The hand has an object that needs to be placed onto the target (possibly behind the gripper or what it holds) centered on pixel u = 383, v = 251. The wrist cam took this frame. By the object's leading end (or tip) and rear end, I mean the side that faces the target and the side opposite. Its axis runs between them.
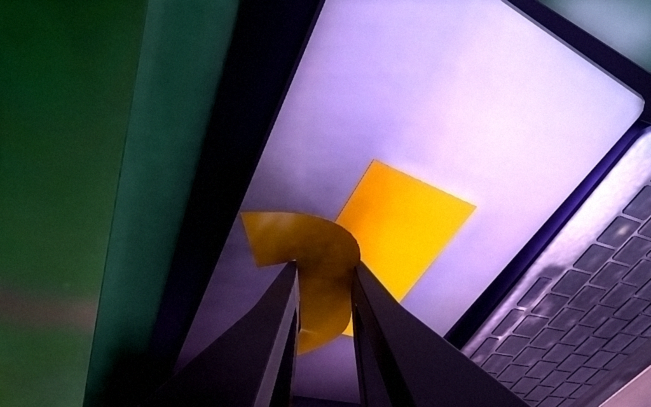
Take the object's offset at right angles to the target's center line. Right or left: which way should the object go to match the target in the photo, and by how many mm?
Right, 30 mm
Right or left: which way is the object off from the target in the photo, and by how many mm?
Left, 30 mm
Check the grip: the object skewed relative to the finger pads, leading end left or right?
Left
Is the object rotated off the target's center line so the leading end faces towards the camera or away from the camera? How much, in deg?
19° towards
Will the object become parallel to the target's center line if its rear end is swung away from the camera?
No
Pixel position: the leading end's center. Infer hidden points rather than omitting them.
[313, 296]
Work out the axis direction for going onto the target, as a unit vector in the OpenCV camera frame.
[-0.15, -0.52, 0.84]
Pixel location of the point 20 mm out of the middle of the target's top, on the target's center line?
[399, 287]
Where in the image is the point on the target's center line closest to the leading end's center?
[396, 282]
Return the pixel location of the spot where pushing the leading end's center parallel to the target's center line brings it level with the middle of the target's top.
[308, 264]
